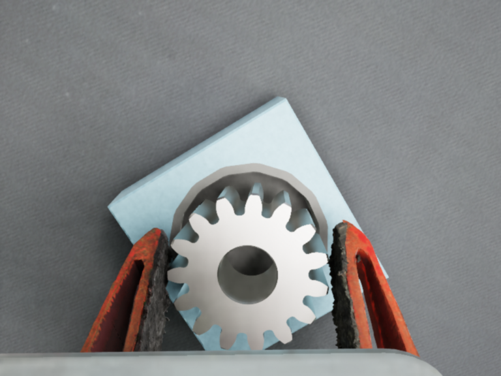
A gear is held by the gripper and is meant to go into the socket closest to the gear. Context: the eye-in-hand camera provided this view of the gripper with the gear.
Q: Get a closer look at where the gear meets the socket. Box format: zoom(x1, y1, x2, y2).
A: zoom(100, 126, 350, 376)
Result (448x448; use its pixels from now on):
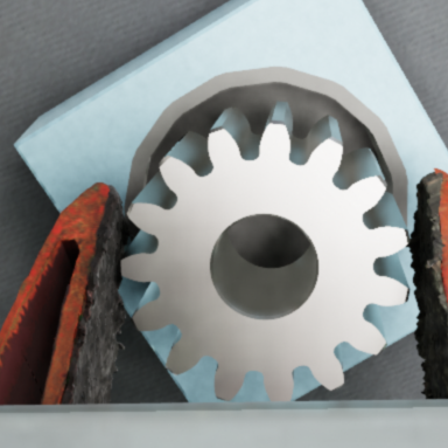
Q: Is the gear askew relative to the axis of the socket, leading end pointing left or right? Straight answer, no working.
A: Right
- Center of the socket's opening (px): (268,207)
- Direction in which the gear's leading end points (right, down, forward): [0.04, -0.12, 0.99]
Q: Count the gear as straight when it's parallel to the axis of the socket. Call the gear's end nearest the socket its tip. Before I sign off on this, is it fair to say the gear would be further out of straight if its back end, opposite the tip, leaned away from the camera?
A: No
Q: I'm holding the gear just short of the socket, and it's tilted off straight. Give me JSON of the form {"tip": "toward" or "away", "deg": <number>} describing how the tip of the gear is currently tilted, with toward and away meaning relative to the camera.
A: {"tip": "away", "deg": 5}
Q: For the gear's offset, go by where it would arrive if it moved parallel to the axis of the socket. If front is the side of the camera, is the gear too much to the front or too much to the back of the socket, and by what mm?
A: Too much to the back, 1.0 mm.
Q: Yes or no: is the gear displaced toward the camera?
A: No
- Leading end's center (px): (270,224)
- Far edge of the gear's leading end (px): (291,343)
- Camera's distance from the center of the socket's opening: 16.6 cm
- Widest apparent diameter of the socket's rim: 253 px
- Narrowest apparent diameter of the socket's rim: 243 px
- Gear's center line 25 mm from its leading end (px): (264,266)
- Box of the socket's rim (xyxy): [140, 83, 392, 327]
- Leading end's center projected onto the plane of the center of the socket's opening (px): (268,213)
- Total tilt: 7°
